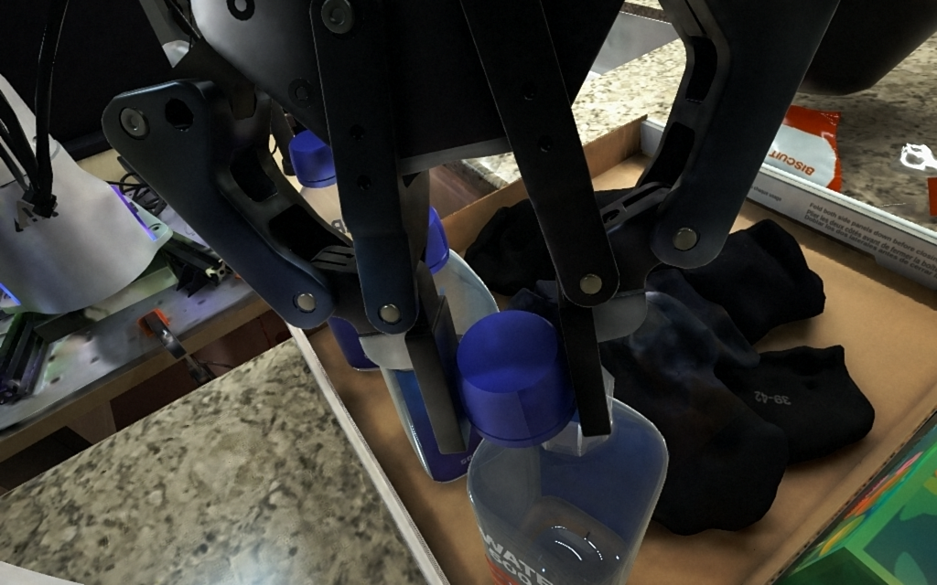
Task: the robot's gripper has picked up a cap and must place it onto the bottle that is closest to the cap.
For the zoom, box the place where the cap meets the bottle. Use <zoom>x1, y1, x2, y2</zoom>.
<zoom>340, 220, 640, 520</zoom>
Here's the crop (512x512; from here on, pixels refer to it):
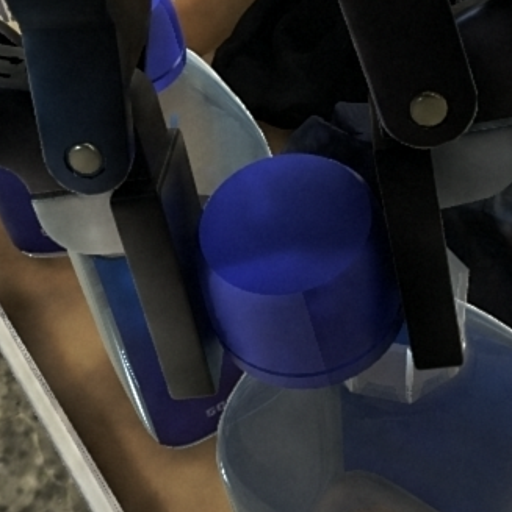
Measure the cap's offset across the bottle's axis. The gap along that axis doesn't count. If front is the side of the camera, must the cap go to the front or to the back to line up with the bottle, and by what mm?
To the back, 5.5 mm.
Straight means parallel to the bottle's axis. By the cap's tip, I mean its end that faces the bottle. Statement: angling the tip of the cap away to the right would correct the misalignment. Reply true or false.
false
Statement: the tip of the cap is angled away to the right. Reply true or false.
true
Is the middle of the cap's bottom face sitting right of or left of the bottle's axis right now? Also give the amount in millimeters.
13.5 mm left
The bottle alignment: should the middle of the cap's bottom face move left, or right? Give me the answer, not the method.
right
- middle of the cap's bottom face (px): [308, 299]
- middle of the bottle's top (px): [390, 283]
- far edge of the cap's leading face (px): [306, 220]
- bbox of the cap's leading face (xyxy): [213, 220, 408, 391]
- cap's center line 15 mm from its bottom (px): [291, 246]
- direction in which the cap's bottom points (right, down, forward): [0.24, 0.68, 0.69]
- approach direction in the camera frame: [0.14, 0.69, 0.71]
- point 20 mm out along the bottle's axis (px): [391, 209]
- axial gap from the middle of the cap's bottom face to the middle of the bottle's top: 4.5 mm
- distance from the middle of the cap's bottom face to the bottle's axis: 14.6 mm
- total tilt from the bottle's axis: 6 degrees
